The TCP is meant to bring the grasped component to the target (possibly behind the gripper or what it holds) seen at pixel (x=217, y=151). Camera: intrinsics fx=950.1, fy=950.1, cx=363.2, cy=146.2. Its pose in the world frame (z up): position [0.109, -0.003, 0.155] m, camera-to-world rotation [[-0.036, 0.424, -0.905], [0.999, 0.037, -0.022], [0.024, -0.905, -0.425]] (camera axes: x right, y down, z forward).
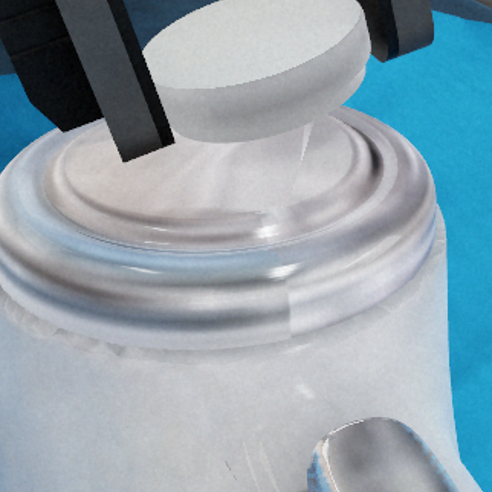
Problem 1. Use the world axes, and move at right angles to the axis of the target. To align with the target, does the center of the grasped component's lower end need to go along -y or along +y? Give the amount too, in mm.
4.9 mm -y
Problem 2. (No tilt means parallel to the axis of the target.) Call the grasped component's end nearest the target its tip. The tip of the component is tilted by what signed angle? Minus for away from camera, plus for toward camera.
-4°
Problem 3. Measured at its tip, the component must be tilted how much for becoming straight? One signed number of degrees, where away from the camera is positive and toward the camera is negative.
-4°
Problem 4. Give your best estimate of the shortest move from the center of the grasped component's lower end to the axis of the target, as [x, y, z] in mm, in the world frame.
[10.6, -4.9, 0.0]
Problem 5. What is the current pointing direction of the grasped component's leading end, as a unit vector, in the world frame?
[-0.11, 0.23, -0.97]
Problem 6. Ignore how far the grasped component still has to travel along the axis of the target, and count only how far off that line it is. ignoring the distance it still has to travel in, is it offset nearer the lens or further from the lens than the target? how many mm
further from the lens, 9.7 mm
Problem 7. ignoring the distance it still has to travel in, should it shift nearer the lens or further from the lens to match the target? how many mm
nearer the lens, 9.7 mm
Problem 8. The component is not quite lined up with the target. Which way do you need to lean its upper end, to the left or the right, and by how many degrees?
To the right, 14°
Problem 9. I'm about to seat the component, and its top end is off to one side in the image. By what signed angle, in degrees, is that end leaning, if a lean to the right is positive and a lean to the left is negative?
-14°
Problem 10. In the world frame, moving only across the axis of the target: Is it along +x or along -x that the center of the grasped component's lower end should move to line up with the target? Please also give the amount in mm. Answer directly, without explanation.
10.6 mm +x
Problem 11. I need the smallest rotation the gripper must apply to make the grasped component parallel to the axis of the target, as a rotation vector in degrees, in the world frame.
[-13, -6, 0]
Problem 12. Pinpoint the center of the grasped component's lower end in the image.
[266, 87]
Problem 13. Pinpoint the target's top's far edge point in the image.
[218, 92]
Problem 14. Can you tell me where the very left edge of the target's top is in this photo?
[52, 157]
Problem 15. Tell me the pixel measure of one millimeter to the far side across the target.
3.4
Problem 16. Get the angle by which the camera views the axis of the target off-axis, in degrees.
65
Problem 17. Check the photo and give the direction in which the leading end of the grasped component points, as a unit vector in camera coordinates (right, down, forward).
[0.21, 0.84, 0.50]
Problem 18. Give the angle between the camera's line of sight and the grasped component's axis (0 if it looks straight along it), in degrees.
65
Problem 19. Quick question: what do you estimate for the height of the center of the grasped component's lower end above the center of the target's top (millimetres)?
4.6
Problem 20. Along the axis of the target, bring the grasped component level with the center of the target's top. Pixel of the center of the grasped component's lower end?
[266, 119]
